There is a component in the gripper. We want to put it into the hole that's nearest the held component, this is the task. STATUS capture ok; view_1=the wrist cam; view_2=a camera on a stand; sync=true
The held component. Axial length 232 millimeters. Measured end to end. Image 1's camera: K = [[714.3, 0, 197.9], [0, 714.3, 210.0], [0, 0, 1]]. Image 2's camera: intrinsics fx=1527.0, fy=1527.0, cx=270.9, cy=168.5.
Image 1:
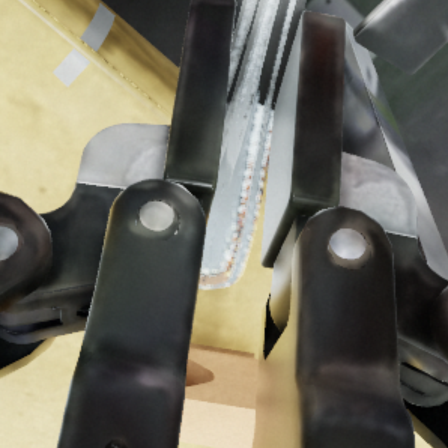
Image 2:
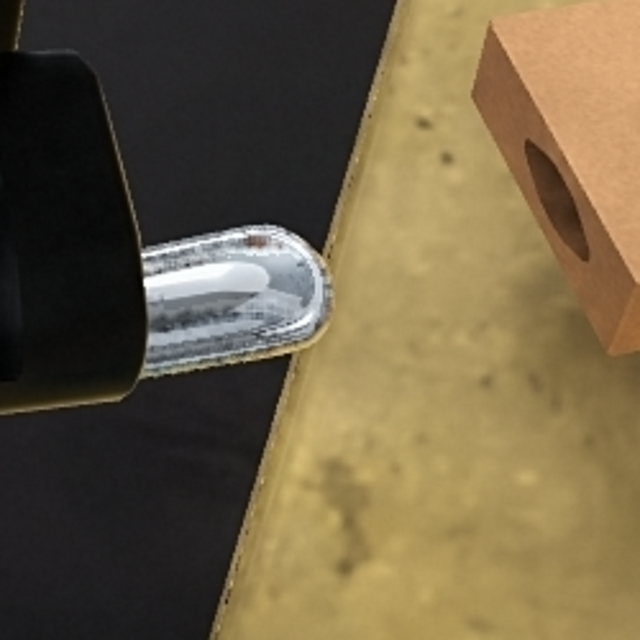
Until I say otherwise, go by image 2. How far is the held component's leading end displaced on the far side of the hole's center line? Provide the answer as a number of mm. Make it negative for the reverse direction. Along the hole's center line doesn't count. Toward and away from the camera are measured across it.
+5.4
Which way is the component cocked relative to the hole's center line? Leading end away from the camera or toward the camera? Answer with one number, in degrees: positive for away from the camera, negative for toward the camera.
+0.3
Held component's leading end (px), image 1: [194, 285]
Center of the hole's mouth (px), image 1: [175, 370]
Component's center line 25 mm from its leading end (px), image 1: [212, 223]
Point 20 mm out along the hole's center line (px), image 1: [186, 334]
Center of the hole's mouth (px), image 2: [555, 199]
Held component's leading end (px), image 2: [331, 275]
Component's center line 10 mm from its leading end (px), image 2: [259, 289]
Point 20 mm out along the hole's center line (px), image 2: [419, 225]
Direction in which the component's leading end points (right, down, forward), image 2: [0.95, -0.17, 0.25]
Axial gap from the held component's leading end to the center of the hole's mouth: 31.8 mm
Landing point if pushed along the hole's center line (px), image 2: [546, 233]
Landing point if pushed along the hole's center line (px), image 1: [177, 348]
